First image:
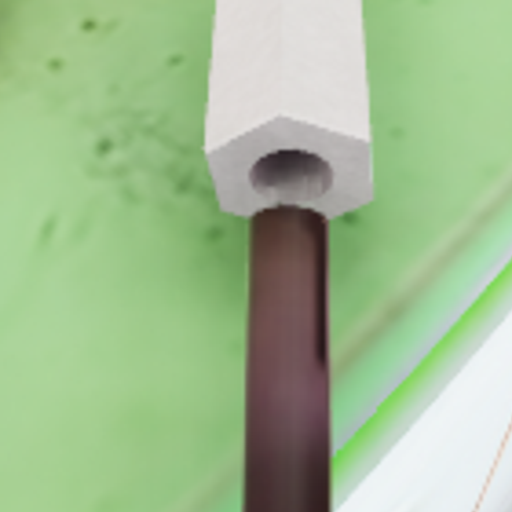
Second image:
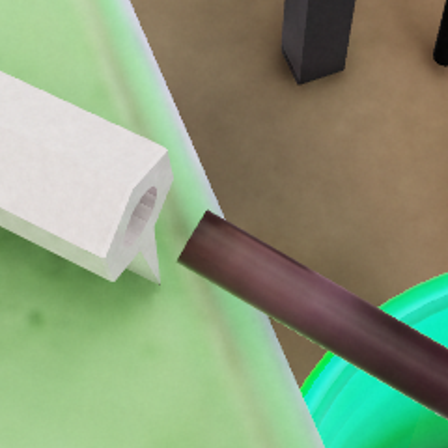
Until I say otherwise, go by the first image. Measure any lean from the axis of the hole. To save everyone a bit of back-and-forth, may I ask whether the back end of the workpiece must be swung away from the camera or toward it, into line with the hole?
Toward
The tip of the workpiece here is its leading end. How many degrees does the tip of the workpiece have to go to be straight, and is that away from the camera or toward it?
12°, away from the camera
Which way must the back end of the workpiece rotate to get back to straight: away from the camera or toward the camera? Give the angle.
Toward the camera, 12°
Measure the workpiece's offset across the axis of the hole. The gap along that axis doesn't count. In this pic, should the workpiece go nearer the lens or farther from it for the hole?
Farther
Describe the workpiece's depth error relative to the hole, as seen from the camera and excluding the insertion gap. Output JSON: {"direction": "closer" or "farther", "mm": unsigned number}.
{"direction": "closer", "mm": 2.2}
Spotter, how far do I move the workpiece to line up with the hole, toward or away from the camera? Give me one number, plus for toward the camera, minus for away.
-2.2 mm
